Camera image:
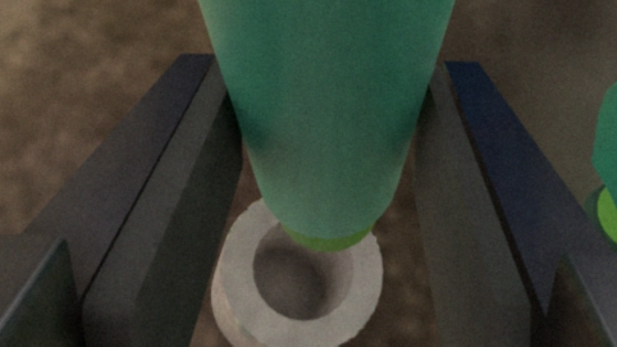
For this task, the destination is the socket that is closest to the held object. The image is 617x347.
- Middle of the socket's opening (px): (304, 267)
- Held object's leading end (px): (327, 201)
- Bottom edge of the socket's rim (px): (303, 320)
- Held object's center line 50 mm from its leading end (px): (327, 80)
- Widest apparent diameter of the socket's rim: 105 px
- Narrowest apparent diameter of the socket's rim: 101 px
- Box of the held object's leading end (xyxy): [275, 152, 380, 253]
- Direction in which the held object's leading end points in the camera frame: [0.00, 0.41, 0.91]
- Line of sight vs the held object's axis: 17 degrees
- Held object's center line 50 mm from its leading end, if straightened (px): (414, 93)
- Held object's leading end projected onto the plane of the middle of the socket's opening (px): (297, 239)

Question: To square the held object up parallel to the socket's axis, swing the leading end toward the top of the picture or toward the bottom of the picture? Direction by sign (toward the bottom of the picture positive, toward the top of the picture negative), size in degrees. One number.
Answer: -1

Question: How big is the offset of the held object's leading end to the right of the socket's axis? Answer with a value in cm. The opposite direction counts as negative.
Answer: -0.17

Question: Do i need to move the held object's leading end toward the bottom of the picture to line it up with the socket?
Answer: Yes
